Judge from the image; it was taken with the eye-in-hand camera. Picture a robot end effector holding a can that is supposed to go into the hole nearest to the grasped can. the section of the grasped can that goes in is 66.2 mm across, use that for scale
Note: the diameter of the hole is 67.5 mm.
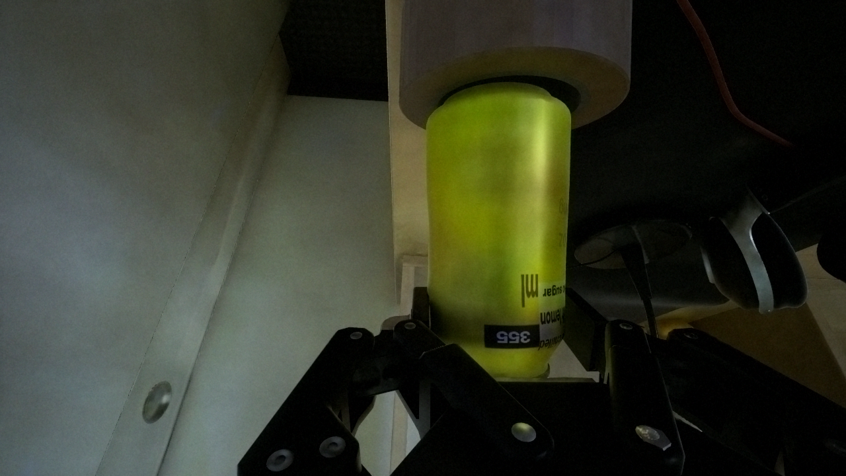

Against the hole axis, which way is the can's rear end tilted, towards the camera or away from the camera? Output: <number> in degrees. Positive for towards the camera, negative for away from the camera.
-1

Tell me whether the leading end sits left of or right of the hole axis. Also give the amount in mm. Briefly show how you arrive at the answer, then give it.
Leading end at (496, 105), hole at (505, 109)
Gap along the axis ≈ 0.1 mm
Pushed straight in, it lands at (496, 105)
Its miss has a component of 9.3 px left
Scale that way ≈ 2.13 px/mm
Offset = 9.3 / 2.13 = 4.4 mm
Answer: Left, 4.4 mm

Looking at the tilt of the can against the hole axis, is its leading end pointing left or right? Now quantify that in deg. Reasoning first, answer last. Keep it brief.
Leading end at (496, 105)
50 mm back along its center line: (493, 210)
If it were straight, that would be at (493, 210)
The difference has a component of 0.5 px right
At about 2.15 px/mm, that's 0.5 / 2.15 = 0.2 mm
Its rear end leans asin(0.2 / 50) = 0° that way
Answer: 0 degrees

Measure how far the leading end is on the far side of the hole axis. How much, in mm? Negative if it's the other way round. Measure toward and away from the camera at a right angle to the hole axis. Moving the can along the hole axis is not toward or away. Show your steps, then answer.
Leading end at (496, 105), hole at (505, 109)
Gap along the axis ≈ 0.1 mm
Pushed straight in, it lands at (496, 105)
Its miss has a component of 4.6 px towards the camera
Scale that way ≈ 0.82 px/mm
Offset = 4.6 / 0.82 = 5.6 mm
Answer: -5.6

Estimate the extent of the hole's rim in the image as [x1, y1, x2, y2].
[436, 75, 580, 132]

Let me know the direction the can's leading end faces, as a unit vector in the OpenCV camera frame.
[0.02, -1.00, -0.01]
